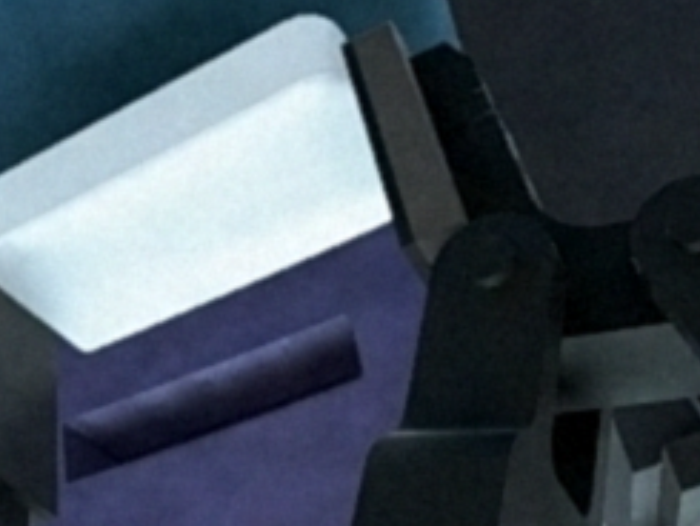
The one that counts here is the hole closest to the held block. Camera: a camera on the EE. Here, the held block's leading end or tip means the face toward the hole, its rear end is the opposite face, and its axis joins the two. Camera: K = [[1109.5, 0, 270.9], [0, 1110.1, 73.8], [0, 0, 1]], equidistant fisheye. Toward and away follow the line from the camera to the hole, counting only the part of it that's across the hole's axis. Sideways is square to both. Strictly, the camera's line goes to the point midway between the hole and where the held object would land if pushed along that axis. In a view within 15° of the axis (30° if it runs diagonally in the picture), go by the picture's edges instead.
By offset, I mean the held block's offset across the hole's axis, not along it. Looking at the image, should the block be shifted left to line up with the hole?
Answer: Yes
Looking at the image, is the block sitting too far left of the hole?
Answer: No
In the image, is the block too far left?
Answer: No
